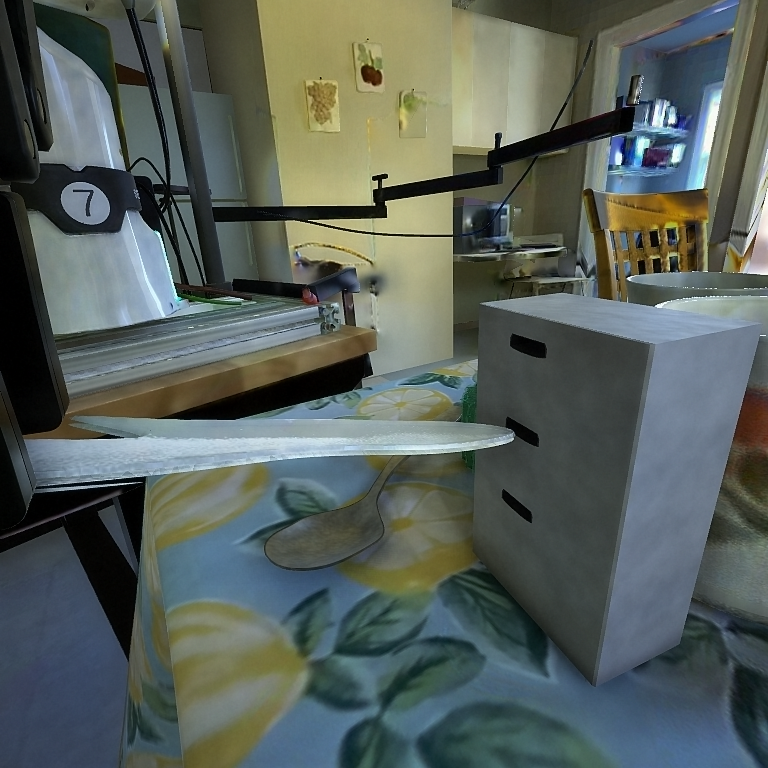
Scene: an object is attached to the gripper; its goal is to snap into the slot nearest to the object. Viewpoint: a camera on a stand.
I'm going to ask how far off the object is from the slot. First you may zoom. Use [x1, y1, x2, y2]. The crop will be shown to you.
[400, 380, 580, 560]
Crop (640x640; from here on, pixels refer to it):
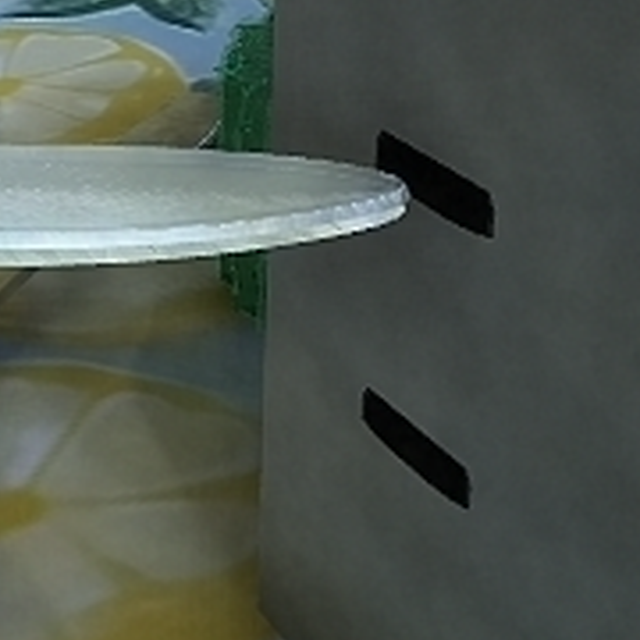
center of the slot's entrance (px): x=431, y=184
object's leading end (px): x=400, y=188
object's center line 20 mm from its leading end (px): x=243, y=196
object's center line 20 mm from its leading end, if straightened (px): x=204, y=238
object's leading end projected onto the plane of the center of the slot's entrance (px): x=440, y=178
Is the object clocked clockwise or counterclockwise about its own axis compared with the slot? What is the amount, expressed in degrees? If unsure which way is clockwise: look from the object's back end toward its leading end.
7° clockwise
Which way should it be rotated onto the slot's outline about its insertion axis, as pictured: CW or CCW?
CCW
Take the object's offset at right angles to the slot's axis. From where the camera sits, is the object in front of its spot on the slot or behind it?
in front
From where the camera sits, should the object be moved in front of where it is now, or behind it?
behind
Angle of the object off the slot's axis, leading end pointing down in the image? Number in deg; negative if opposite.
7
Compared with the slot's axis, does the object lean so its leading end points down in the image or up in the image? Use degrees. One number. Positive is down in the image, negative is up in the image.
7
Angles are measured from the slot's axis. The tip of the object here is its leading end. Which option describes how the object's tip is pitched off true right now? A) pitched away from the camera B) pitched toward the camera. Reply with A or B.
A
